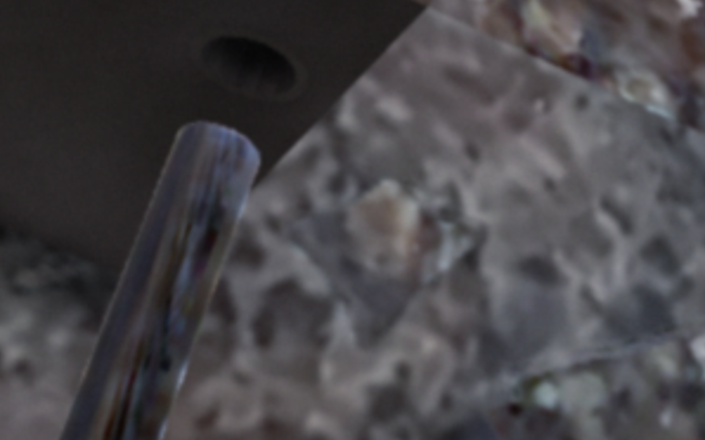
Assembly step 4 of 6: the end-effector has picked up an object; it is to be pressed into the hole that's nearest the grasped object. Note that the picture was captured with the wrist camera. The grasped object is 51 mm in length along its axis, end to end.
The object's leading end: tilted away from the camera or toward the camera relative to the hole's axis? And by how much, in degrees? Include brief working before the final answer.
If it were straight, the object would be seen about 62° from end-on
It's seen about 68° from end-on
Its back end leans 68 - 62 = 6° away from the camera, so its leading end points toward the camera
So: Toward, 6°

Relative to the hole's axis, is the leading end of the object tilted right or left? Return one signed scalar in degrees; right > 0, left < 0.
+1

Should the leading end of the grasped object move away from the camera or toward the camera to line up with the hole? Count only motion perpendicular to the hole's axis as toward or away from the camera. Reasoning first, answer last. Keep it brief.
Leading end at (221, 140), hole at (248, 67)
Gap along the axis ≈ 6.1 mm
Pushed straight in, it lands at (242, 80)
Its miss has a component of 14.8 px away from the camera
Scale that way ≈ 6.26 px/mm
Offset = 14.8 / 6.26 = 2.4 mm
So: Toward
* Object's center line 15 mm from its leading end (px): (158, 308)
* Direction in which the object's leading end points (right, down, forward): [0.33, -0.85, 0.41]
